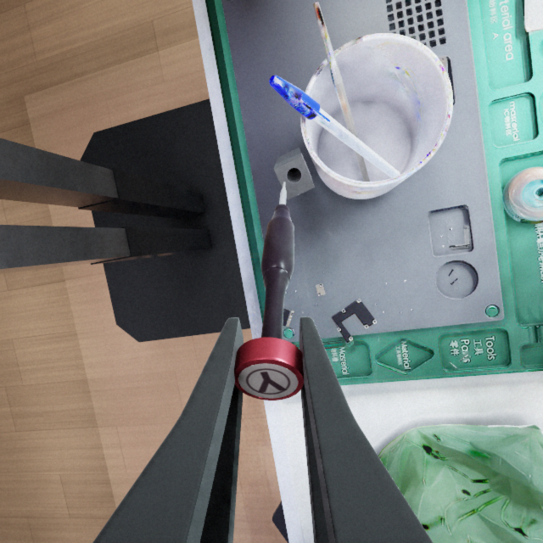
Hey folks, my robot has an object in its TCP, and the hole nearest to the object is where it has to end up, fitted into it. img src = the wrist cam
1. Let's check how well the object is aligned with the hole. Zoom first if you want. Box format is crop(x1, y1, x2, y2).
crop(240, 130, 340, 230)
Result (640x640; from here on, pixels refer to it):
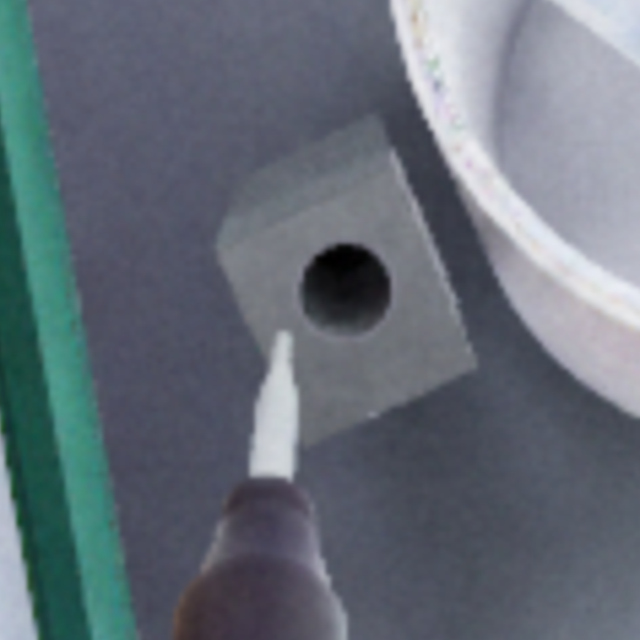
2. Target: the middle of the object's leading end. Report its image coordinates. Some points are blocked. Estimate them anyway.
[283, 333]
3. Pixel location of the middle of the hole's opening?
[345, 291]
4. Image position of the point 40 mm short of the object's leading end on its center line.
[266, 546]
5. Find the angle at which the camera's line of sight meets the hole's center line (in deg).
9°
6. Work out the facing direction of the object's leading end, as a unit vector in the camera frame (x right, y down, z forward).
[0.06, -0.61, 0.79]
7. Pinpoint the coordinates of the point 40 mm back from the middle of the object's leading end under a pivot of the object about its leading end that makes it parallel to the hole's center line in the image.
[275, 432]
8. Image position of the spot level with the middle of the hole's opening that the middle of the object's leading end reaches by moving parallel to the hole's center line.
[284, 319]
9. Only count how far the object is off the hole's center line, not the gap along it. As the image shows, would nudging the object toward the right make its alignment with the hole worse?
No
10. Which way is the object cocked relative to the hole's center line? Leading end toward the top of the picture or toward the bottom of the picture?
up
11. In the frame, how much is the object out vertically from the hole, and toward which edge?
2.6 mm, toward the bottom edge
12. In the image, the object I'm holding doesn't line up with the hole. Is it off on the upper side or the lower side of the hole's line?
lower
